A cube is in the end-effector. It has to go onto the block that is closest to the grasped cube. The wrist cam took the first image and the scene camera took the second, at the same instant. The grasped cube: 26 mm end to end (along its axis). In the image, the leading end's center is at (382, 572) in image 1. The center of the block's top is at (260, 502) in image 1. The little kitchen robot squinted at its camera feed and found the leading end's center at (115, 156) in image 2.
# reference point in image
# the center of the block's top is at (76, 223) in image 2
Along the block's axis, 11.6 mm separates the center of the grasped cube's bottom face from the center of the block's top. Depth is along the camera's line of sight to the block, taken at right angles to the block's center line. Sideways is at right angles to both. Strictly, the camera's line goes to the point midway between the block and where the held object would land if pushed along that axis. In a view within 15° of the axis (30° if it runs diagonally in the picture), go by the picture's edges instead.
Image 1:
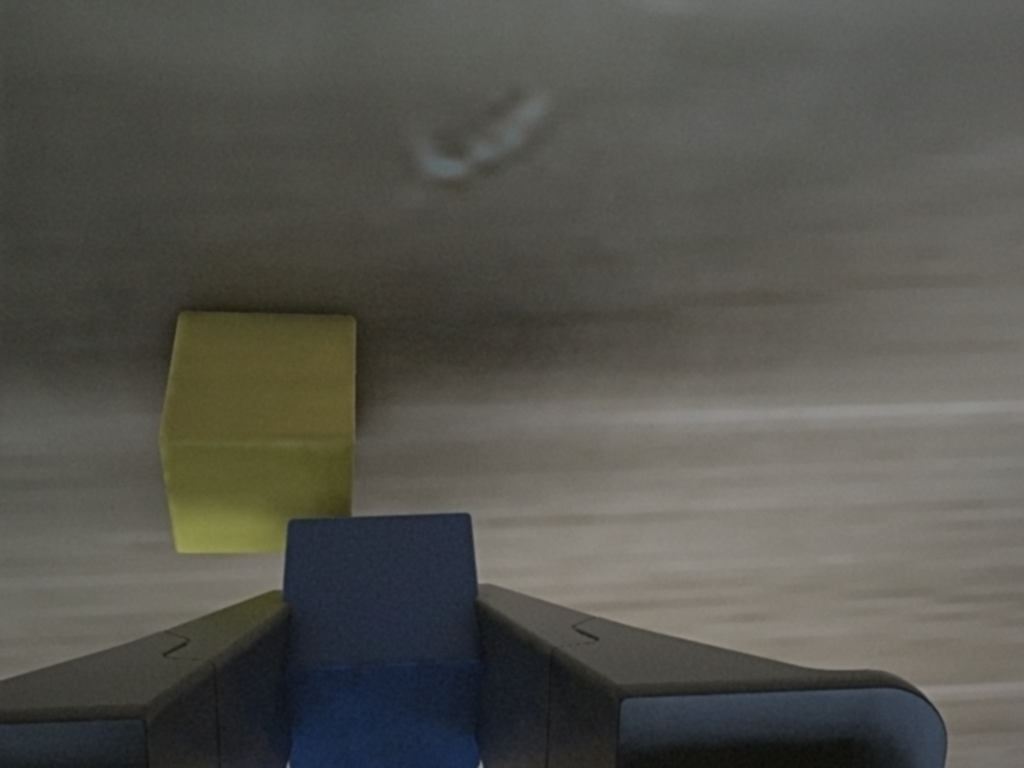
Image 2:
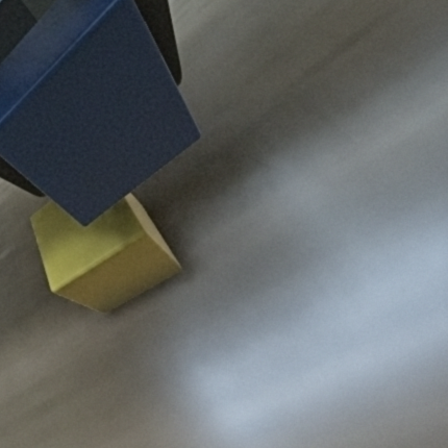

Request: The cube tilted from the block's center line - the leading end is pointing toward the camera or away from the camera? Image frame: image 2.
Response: Toward

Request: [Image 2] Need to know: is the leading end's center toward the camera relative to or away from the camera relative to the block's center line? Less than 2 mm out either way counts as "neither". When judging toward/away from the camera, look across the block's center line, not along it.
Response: Toward

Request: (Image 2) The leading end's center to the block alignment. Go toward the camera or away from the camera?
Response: Away

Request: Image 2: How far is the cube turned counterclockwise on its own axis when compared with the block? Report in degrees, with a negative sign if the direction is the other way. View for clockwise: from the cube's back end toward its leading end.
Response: 3

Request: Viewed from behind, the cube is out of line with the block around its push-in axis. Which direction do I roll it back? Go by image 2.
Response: Clockwise

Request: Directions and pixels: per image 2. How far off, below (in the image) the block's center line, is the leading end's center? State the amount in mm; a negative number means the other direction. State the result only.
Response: -17.1

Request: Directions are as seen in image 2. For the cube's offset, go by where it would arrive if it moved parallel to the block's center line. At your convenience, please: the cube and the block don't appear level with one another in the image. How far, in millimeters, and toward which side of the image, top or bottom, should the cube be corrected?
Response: Toward the bottom, 17.1 mm
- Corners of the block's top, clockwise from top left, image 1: (156, 441), (355, 443), (352, 555), (174, 556)
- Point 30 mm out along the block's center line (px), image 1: (246, 682)
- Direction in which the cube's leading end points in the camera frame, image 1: [-0.10, -0.62, 0.78]
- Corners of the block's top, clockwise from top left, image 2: (28, 216), (101, 158), (146, 232), (50, 294)
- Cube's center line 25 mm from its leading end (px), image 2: (35, 56)
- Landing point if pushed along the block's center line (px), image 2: (138, 184)
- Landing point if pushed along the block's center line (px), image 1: (381, 508)
